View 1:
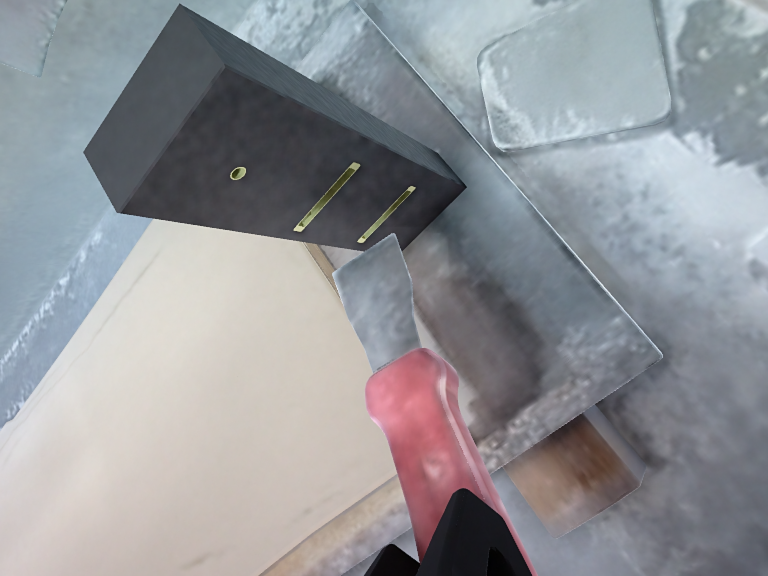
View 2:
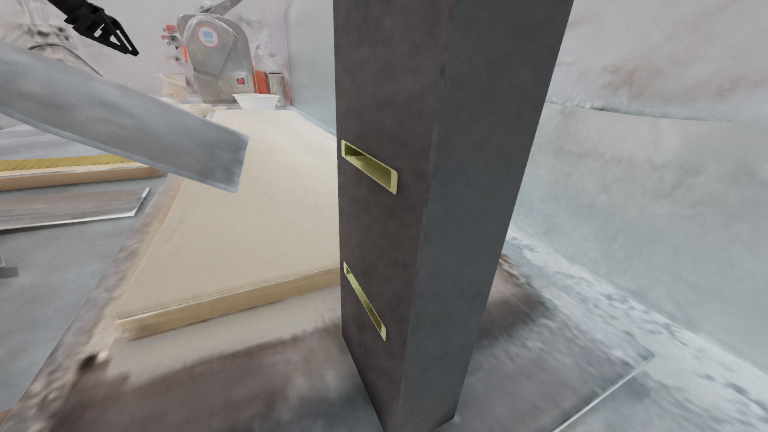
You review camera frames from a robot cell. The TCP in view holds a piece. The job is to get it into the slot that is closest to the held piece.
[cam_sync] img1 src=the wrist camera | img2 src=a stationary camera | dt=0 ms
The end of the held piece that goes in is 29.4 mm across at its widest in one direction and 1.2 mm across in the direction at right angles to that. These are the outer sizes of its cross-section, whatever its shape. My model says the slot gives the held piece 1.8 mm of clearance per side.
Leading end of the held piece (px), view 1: (362, 253)
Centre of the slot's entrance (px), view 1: (326, 198)
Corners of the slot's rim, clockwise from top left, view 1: (349, 167), (355, 170), (304, 227), (297, 225)
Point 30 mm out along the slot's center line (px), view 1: (366, 253)
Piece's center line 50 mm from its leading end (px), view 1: (397, 352)
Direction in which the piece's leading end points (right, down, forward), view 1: [-0.25, -0.68, 0.69]
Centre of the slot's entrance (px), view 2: (363, 162)
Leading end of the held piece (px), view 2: (245, 160)
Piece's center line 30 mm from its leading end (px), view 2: (62, 92)
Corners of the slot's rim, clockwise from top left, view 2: (344, 142), (391, 170), (390, 189), (344, 156)
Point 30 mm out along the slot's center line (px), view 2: (247, 171)
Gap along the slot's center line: 30.0 mm
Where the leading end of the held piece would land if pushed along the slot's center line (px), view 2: (363, 152)
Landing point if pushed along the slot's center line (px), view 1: (321, 197)
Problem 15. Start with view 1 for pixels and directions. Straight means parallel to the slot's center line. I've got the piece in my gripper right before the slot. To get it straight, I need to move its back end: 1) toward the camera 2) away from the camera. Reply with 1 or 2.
2
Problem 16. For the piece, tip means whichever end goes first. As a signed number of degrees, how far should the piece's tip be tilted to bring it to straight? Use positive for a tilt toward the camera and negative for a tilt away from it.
+25°
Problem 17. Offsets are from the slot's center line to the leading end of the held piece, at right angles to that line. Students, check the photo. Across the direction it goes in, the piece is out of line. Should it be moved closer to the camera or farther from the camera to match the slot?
Farther
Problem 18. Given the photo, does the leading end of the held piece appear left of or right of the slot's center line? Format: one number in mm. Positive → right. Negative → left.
-1.3
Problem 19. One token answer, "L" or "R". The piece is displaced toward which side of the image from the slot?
L
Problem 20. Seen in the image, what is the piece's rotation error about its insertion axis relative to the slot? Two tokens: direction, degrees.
clockwise 12
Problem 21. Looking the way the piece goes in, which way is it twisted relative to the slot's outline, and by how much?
Clockwise, 12°
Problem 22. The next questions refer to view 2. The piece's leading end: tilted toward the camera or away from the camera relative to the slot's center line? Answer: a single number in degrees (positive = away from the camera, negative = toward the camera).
6
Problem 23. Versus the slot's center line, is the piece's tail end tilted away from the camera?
No
